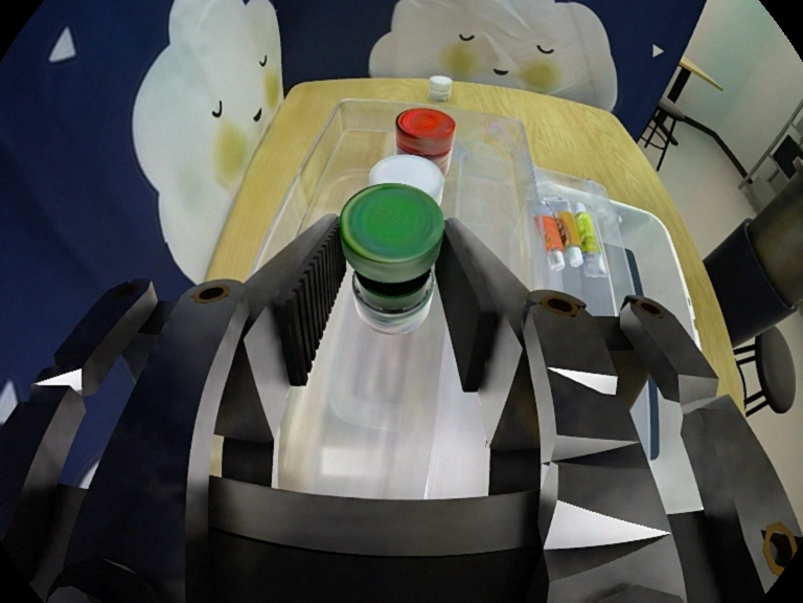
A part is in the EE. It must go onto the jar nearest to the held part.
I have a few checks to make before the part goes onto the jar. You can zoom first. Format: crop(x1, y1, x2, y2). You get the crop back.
crop(310, 180, 450, 320)
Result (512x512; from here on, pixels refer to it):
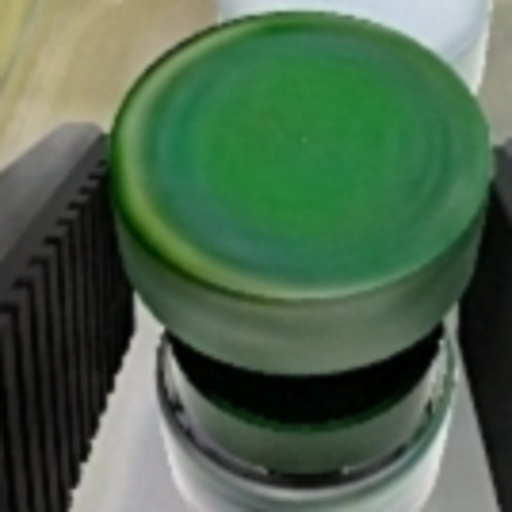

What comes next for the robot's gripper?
Move the part 2.7 mm to the near side. Then push it straight on.
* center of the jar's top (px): (304,309)
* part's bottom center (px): (299,220)
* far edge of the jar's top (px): (304,198)
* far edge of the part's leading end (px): (299,89)
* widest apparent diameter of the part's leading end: 360 px
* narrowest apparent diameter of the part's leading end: 286 px
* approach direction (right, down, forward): [-0.02, 0.45, 0.89]
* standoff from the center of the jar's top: 11.1 mm
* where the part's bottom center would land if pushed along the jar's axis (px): (299,287)
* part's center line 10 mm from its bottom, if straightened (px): (299,150)
